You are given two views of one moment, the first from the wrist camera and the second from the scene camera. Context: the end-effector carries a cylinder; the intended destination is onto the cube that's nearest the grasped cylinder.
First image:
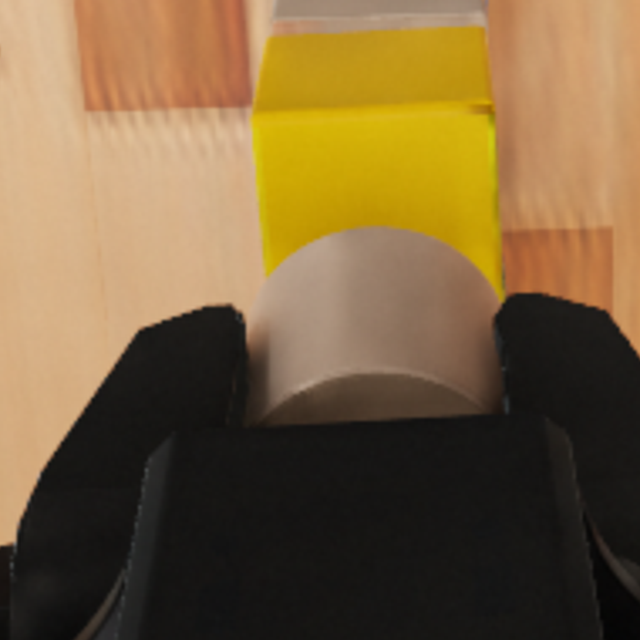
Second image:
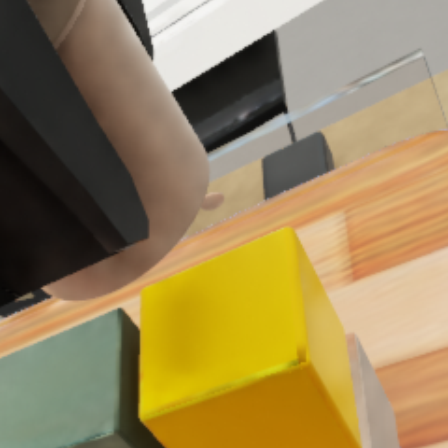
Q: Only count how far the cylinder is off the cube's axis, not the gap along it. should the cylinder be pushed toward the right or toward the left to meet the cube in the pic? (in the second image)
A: toward the right
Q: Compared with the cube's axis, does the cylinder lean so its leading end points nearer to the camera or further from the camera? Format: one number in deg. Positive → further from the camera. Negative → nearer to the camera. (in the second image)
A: 0
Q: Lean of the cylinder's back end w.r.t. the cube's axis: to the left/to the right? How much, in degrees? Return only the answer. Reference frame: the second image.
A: left, 1°
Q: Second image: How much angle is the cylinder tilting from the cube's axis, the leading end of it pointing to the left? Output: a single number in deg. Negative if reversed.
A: -1
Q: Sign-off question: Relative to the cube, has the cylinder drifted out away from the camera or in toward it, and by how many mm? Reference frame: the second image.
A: Out away from the camera, 1.6 mm
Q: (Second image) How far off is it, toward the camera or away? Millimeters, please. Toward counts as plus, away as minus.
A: -1.6 mm
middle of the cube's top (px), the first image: (380, 217)
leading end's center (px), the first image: (376, 341)
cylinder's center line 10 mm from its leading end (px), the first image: (377, 389)
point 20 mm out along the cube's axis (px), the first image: (379, 294)
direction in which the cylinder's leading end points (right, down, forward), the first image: [-0.07, -0.38, 0.92]
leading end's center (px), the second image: (118, 219)
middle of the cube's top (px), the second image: (213, 320)
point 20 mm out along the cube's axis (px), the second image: (155, 236)
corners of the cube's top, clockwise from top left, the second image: (137, 287), (291, 219), (308, 360), (135, 420)
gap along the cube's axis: 25.0 mm
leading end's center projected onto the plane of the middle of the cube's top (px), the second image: (195, 325)
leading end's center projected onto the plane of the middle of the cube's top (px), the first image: (378, 240)
